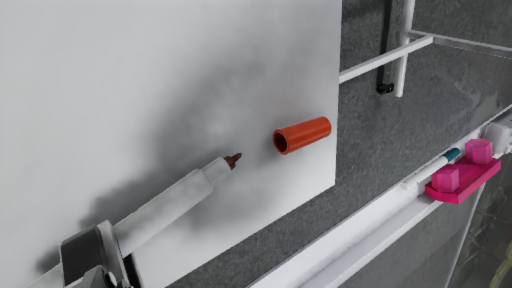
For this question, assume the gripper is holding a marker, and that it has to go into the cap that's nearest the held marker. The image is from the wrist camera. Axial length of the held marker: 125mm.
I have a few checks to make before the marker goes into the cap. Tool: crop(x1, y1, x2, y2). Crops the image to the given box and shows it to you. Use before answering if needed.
crop(190, 100, 330, 240)
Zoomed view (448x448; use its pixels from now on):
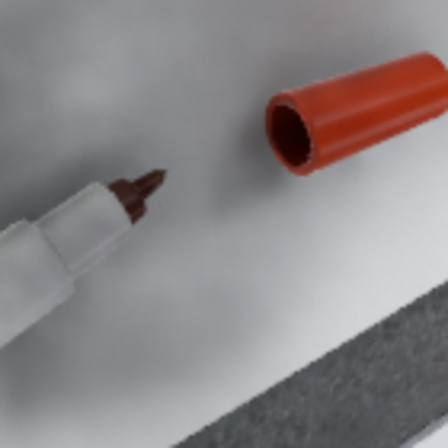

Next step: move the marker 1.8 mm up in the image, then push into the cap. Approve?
Not yet. That move goes the wrong way. Swing the marker's rear end 15° up in the image and 5° towards the camera, pivoting on its leading end. Move the marker 1.8 mm down in the image. Then slide it straight in.
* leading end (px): (167,170)
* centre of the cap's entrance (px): (289,135)
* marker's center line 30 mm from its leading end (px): (28,269)
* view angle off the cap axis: 57°
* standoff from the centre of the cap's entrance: 26.6 mm
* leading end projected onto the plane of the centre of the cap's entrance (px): (287,126)
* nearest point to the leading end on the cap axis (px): (169,180)
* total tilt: 15°
